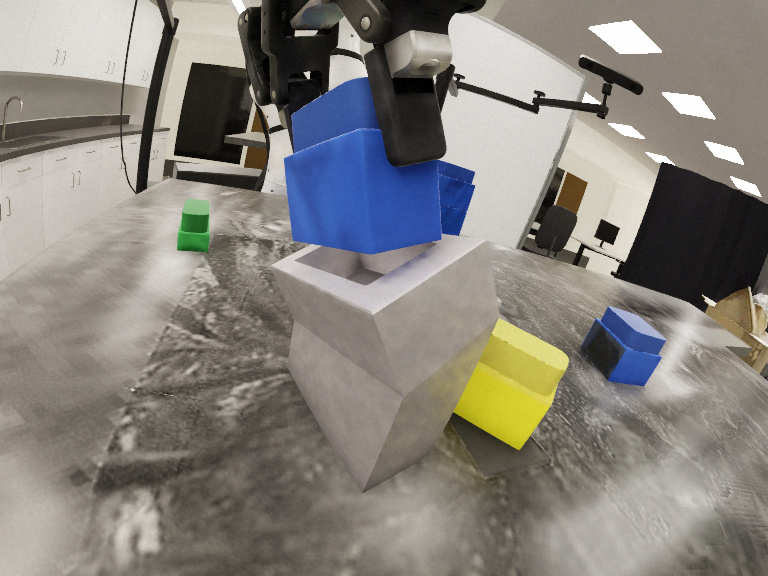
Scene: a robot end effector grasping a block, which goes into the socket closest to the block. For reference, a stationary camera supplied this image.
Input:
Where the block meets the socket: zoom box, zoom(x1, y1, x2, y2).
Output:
zoom(240, 10, 540, 310)
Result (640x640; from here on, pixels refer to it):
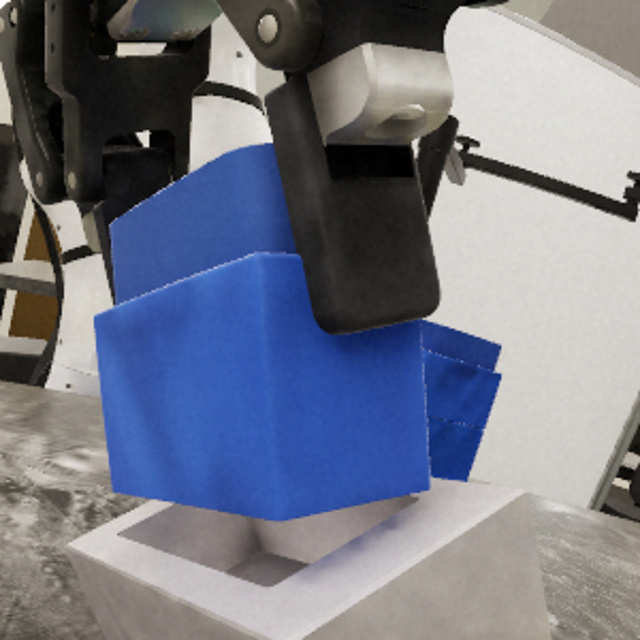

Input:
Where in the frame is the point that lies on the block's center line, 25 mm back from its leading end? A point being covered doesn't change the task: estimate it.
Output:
(239, 355)

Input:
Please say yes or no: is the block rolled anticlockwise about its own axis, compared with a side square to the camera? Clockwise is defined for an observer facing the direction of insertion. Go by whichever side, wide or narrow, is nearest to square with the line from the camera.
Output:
Yes

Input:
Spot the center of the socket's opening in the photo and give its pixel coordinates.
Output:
(247, 517)

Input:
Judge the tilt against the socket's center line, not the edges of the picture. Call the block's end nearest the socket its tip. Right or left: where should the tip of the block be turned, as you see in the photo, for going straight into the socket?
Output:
right

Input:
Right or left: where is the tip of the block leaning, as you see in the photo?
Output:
left

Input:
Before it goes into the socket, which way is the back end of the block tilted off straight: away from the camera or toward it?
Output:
The back end is tilted 7° away from the camera.

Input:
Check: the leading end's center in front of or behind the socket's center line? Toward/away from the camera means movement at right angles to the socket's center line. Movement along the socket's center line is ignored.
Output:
In front

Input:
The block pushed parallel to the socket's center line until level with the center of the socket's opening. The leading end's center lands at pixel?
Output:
(262, 521)

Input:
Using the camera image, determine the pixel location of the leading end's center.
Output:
(251, 489)

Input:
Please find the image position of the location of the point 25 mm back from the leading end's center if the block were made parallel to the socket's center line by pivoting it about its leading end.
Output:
(207, 362)

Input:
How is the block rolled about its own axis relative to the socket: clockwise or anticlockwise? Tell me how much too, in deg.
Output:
2 degrees anticlockwise

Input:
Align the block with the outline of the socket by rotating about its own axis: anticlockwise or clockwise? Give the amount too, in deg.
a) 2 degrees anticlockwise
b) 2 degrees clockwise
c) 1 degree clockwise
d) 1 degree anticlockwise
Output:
b

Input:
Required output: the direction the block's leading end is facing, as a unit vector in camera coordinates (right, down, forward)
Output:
[0.08, 0.96, 0.28]

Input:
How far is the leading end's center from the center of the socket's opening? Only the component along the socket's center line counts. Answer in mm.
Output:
6.7 mm
